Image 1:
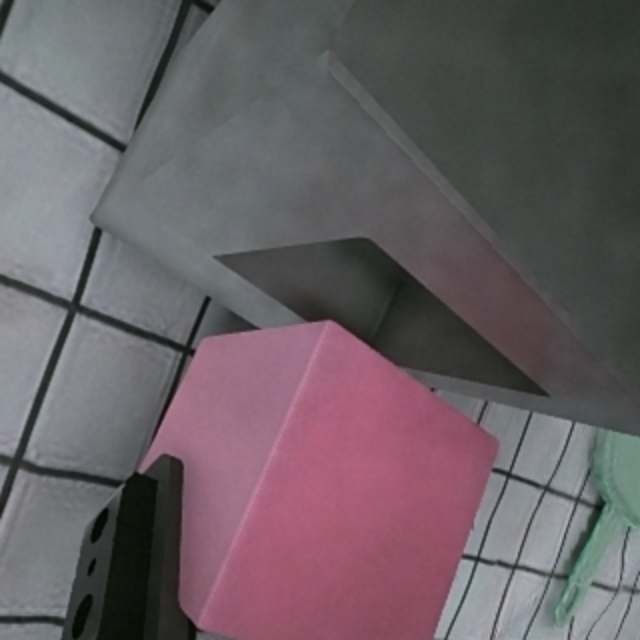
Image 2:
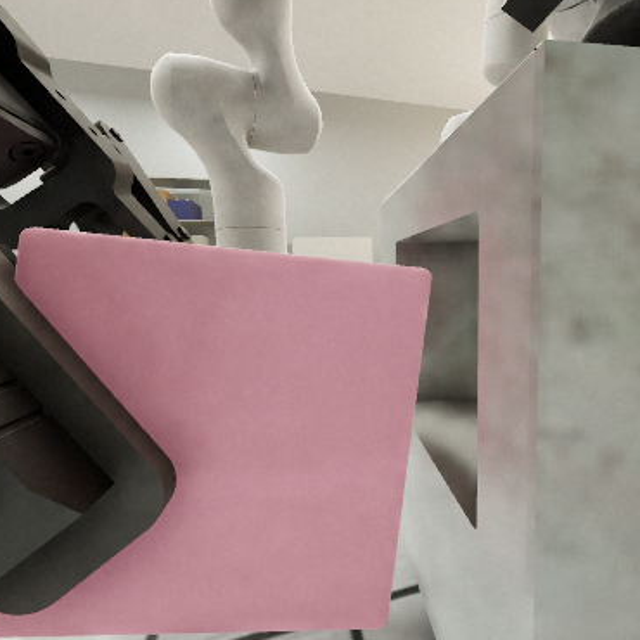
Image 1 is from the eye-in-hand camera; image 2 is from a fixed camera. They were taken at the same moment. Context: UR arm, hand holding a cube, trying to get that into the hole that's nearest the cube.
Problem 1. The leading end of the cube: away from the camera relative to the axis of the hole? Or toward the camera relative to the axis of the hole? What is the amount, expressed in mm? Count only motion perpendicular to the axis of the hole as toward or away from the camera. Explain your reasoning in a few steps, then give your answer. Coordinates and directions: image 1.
Image 1: leading end at [338, 382], hole at [364, 319]
Image 2: leading end at [380, 392], hole at [423, 342]
Let g be the gap along the axis, d the offset away from image 1's camera, and s the offset to the right in image 1
s ≈ 1.1 mm
In image 1 it looks 15.0 mm out along the axis: 0.96 g + 0.27 d = 15.0
In image 2 it looks 10.0 mm across the axis (down is positive): 0.9 d - 0.43 s = 10.0
Solving: g = 12.4 mm, d = 11.6 mm
Answer: away, 11.6 mm

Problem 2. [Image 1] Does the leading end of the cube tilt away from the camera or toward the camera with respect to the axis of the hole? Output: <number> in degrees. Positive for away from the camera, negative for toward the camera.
8

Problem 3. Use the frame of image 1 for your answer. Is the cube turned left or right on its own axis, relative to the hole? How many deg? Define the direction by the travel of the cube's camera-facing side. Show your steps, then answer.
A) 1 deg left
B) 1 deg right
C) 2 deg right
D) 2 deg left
Across its leading end, its midline runs from [253, 327] to [408, 427]
Matched to the hole, that would run from [256, 326] to [405, 427]
So it's rolled about 2° left
Answer: D
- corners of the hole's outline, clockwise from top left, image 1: [210, 256], [368, 235], [553, 398], [362, 358]
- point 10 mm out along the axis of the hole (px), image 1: [342, 363]
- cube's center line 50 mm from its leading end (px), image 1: [251, 600]
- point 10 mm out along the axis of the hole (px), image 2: [382, 344]
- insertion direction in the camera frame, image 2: [0.99, -0.03, 0.14]
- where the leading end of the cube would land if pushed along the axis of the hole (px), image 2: [436, 388]
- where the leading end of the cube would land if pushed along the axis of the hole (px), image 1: [362, 334]

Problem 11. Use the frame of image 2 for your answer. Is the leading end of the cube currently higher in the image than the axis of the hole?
no

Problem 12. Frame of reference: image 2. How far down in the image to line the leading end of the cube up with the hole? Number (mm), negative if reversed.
-10.4
